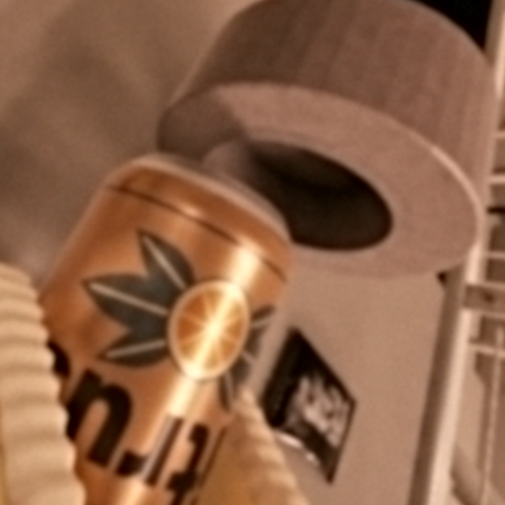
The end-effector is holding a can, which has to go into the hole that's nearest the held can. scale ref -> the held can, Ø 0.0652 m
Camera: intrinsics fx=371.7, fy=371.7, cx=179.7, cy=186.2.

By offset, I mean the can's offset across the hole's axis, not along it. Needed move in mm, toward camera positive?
-7.3 mm
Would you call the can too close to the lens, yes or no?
Yes
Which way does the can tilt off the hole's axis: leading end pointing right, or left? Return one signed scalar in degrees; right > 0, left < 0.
0
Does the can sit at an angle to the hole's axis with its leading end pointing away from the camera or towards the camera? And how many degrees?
9 degrees towards
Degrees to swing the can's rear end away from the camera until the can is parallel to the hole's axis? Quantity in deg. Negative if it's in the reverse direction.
-9
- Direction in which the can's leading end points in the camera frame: [0.46, -0.85, 0.27]
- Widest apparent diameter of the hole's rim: 199 px
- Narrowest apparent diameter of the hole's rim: 95 px
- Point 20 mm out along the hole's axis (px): (268, 251)
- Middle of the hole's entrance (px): (288, 203)
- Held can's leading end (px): (210, 197)
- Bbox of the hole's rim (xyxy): [204, 139, 393, 252]
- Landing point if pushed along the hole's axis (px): (227, 164)
